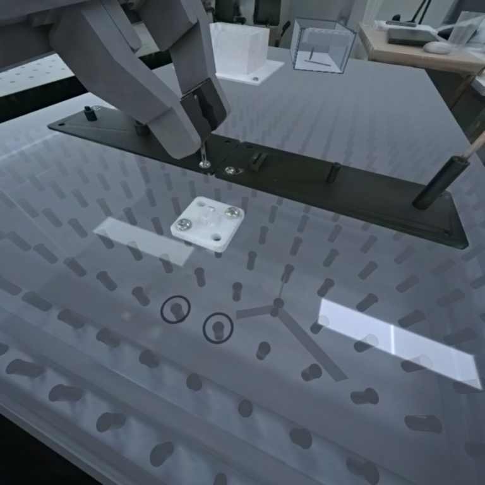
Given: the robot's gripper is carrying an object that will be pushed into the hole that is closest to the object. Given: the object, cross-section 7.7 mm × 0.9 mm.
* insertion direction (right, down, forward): [-0.05, 0.63, 0.78]
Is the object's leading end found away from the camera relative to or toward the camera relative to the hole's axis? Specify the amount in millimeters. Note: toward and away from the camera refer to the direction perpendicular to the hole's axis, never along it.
away, 0.2 mm
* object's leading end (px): (205, 165)
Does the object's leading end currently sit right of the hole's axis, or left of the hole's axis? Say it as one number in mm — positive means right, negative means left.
0.6
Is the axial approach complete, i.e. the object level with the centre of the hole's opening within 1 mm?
no
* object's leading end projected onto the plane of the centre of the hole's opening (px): (209, 212)
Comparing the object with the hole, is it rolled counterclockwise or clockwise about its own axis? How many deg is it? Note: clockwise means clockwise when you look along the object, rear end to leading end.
Hard to tell from this view: probably between 10° counterclockwise and 40° counterclockwise. I'd look again from closer, or from another side.
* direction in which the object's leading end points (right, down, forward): [-0.03, 0.56, 0.83]
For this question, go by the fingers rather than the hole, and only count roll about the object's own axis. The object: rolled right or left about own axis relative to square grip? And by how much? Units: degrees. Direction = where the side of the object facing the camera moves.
Can't tell exactly from this view: somewhere between 2° right and 32° right. I'd look again from closer, or from another side.
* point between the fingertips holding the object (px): (206, 139)
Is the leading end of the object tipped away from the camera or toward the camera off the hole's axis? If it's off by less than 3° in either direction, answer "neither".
away
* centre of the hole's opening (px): (208, 212)
